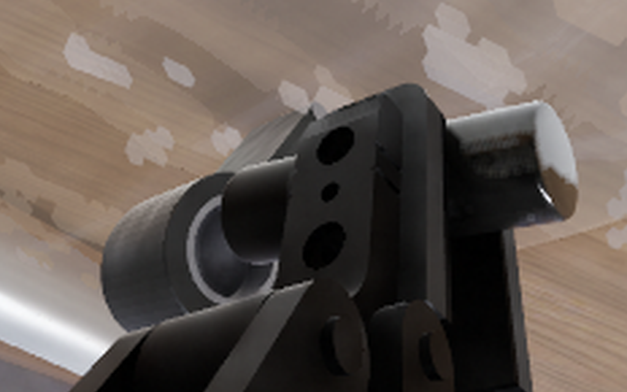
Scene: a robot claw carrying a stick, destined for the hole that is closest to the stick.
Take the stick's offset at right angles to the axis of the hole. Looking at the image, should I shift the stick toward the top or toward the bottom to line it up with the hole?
Shift it toward the bottom of the image.

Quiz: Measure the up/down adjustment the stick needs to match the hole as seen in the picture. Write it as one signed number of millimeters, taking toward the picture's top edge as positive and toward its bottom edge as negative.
-5.5 mm

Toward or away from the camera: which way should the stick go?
Away from the camera

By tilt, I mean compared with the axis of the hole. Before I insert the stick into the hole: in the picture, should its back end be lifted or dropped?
Lifted

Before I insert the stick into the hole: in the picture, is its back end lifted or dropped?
Dropped

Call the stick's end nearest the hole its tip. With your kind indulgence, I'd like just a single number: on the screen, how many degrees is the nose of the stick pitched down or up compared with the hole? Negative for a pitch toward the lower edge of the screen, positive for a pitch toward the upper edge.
+5°

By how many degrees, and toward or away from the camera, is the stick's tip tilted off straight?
14 degrees, toward the camera.
